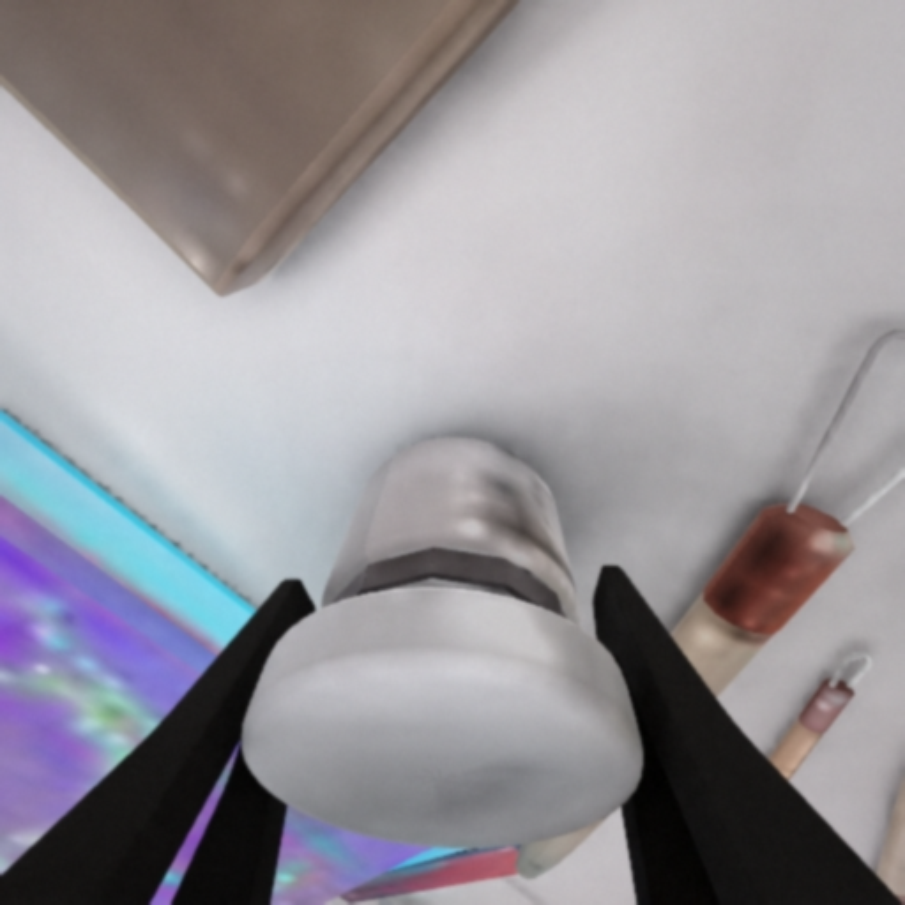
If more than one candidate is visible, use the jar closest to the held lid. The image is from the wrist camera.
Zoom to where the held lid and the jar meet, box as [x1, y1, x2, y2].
[240, 310, 780, 850]
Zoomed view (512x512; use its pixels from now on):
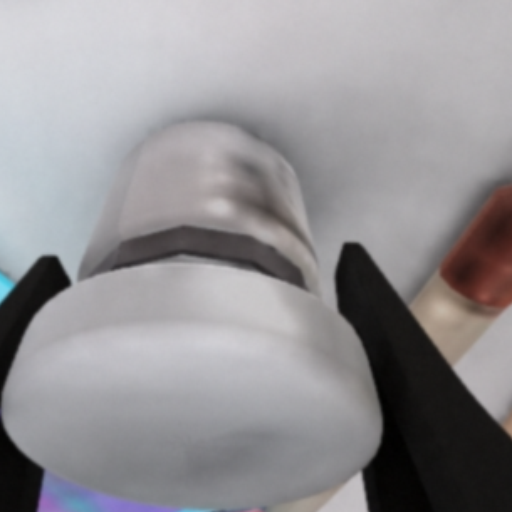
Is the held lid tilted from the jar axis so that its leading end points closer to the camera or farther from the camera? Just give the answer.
closer
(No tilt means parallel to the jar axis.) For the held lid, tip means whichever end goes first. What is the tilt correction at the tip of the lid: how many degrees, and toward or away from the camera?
4° away from the camera
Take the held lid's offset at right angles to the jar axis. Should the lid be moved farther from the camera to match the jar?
Yes
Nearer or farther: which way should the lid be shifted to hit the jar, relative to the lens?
Farther
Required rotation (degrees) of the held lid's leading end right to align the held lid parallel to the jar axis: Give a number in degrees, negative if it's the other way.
1
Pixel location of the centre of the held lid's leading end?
[192, 376]
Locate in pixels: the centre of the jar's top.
[196, 340]
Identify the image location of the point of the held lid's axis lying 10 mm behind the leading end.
[189, 438]
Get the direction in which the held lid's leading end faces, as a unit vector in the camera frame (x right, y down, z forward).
[0.04, -0.55, 0.83]
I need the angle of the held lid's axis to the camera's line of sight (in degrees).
62
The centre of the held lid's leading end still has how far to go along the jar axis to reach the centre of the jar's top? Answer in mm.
14.9 mm
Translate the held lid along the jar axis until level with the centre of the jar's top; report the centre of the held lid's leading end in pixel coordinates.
[197, 307]
